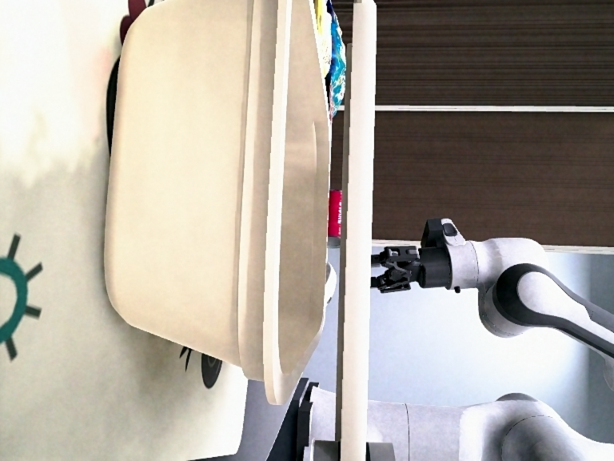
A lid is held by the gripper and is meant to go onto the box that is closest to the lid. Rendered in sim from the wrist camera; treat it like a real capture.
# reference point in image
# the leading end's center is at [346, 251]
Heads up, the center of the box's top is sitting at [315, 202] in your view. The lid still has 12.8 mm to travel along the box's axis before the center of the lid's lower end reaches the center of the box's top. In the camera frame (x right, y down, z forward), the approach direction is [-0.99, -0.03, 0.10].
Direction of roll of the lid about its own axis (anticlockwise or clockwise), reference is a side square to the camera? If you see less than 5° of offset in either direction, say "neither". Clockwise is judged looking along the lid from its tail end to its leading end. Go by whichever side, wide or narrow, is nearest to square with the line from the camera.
neither
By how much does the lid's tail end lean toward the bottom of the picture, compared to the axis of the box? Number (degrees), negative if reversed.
0
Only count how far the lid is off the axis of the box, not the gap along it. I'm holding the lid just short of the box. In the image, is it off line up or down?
down
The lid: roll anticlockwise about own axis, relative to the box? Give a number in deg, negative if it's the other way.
+2
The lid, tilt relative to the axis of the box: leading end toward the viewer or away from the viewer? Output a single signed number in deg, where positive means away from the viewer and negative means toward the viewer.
0
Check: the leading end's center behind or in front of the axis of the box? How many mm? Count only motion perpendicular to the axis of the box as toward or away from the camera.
Unclear from this view: somewhere between 9 mm in front and 8 mm behind. A closer look or another angle would help.
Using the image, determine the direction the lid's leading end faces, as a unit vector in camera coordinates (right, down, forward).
[-0.99, -0.03, 0.10]
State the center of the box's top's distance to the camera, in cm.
19.1 cm
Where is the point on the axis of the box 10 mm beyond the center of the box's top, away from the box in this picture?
[340, 203]
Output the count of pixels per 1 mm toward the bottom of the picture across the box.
2.5
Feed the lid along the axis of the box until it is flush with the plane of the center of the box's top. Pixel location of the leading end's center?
[314, 250]
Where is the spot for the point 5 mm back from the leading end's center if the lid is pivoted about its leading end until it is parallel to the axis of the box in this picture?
[359, 252]
